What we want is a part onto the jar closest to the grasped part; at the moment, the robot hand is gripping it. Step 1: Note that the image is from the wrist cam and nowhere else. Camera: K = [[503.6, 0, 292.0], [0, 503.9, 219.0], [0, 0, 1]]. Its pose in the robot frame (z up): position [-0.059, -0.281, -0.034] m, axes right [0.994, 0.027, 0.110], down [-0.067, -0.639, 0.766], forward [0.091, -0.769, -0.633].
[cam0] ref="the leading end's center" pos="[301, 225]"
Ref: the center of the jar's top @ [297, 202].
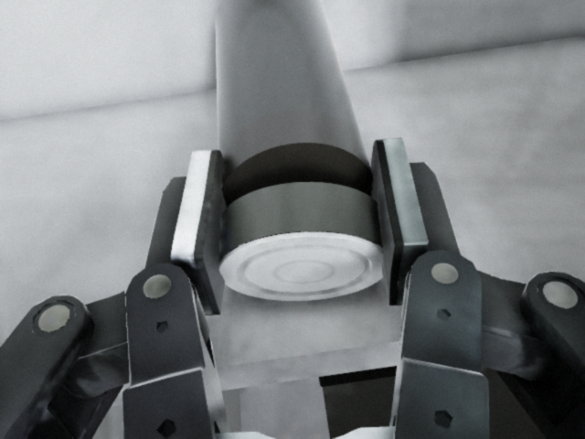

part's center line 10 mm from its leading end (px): [303, 262]
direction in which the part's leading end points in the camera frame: [-0.04, -0.88, 0.46]
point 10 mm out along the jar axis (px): [302, 232]
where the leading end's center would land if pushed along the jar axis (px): [298, 203]

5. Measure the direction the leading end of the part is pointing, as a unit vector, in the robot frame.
[0.06, 0.21, -0.98]

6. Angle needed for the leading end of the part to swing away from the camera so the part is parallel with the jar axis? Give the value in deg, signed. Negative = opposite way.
11

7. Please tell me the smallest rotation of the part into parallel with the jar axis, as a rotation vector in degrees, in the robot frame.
[-12, 4, 0]

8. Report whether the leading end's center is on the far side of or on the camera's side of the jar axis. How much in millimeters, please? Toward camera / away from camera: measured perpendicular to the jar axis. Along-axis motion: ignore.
far side, 0.7 mm

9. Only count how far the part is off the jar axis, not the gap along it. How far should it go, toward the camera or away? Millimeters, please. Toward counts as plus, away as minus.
+0.7 mm

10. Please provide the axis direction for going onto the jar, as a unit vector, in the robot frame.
[0.00, 0.00, -1.00]

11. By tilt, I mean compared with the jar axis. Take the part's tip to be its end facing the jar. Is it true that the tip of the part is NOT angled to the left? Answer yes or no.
yes
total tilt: 12°
